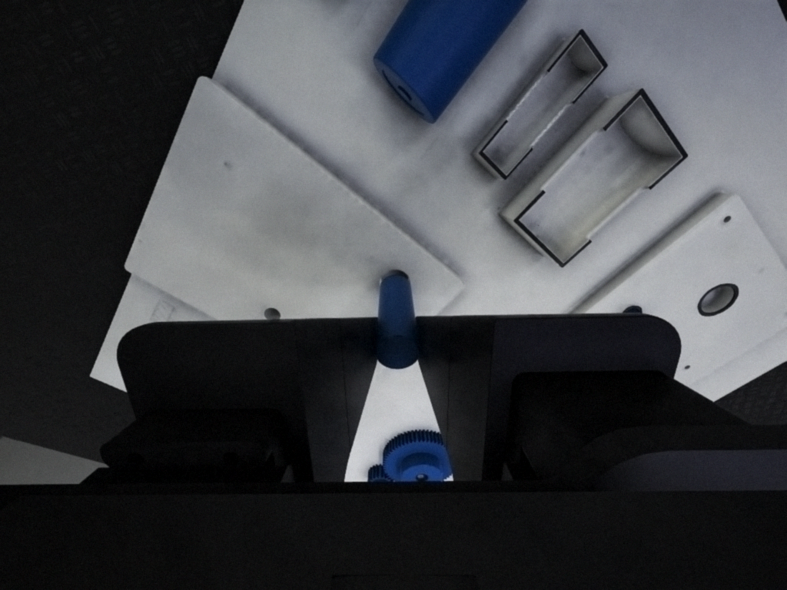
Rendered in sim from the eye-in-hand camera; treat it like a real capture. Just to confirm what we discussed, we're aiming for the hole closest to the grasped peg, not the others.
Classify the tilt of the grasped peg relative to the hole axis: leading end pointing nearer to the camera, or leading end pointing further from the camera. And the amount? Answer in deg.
Nearer, 3.7 degrees
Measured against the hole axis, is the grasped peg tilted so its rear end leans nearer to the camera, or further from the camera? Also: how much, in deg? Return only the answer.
Further, 3.7 degrees
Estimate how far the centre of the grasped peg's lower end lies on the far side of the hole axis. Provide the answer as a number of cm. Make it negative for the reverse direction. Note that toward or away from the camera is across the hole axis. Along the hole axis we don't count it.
-0.23
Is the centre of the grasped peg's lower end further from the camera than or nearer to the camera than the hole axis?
Nearer
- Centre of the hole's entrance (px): [394, 284]
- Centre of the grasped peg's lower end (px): [395, 288]
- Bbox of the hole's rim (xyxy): [379, 269, 410, 297]
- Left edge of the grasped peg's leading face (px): [379, 289]
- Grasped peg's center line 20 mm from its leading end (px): [396, 309]
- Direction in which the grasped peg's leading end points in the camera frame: [-0.01, -0.50, 0.87]
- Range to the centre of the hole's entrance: 15.0 cm
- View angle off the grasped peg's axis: 28.6 degrees
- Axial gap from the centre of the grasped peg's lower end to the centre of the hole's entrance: 1.05 cm
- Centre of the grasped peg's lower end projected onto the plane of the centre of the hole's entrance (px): [395, 280]
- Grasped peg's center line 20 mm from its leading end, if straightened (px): [396, 307]
